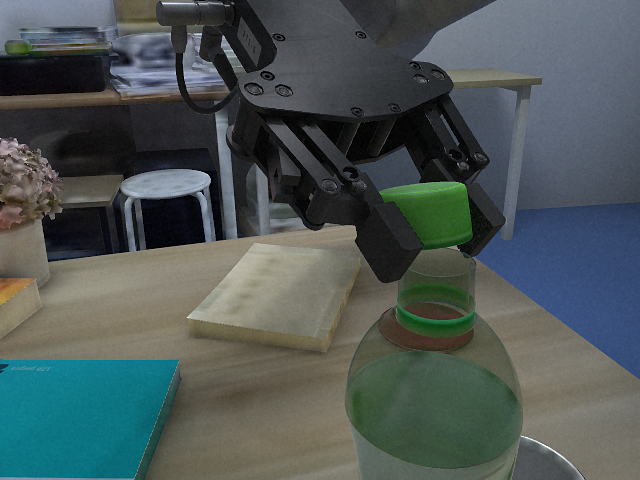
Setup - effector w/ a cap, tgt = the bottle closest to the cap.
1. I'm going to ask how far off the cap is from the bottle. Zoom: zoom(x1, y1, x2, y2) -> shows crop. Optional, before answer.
zoom(340, 150, 530, 340)
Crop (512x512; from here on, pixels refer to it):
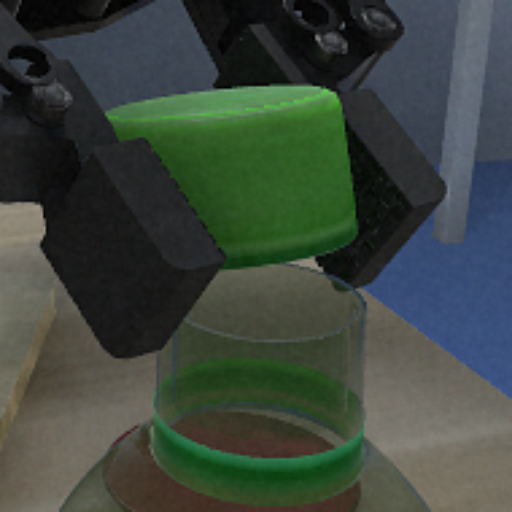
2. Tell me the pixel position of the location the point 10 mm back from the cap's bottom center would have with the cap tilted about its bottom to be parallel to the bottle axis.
[236, 167]
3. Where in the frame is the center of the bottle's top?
[262, 300]
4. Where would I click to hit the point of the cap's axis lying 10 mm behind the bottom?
[224, 164]
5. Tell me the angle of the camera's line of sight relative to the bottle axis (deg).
66
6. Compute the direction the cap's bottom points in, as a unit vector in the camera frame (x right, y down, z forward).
[0.12, 0.98, 0.18]
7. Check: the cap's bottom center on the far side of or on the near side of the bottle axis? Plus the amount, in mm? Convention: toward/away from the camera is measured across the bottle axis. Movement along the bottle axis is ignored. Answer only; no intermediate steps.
3.5 mm to the far side
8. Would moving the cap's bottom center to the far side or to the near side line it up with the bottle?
near side
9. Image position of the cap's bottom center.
[231, 244]
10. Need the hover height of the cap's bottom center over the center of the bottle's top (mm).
5.7
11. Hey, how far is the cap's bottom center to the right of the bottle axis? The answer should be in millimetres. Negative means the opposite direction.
-4.2
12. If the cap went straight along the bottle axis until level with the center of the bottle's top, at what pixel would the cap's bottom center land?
[228, 286]
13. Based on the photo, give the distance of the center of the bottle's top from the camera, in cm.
18.8 cm
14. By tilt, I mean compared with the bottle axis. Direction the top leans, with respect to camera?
Away from the camera.
